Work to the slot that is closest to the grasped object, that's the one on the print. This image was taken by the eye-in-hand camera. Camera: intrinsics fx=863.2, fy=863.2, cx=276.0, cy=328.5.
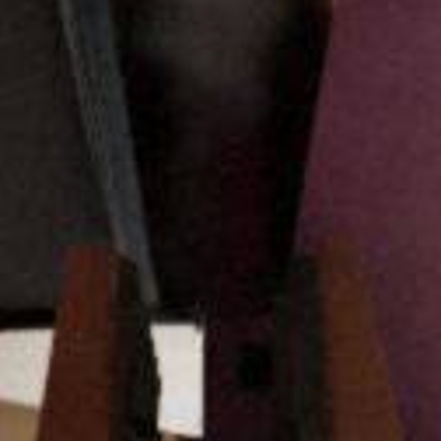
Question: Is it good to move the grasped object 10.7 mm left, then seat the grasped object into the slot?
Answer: Not yet. That move goes the wrong way. Swing the grasped object's rear end 12° farther from the camera, pivoting on its leading end. Move the grasped object 10.7 mm right. Then slide it straight in.
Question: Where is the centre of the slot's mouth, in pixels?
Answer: [308, 367]
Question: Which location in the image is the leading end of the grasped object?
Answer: [220, 313]
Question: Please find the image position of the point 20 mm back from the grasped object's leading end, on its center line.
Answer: [221, 245]
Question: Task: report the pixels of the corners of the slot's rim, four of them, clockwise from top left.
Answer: [239, 343], [373, 343], [377, 390], [239, 391]
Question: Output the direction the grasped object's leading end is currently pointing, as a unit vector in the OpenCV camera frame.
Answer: [-0.06, 0.28, 0.96]
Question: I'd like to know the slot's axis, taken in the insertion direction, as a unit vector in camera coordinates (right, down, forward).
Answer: [-0.04, 0.48, 0.88]
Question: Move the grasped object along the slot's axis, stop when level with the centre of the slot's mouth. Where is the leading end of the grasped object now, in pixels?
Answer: [222, 368]
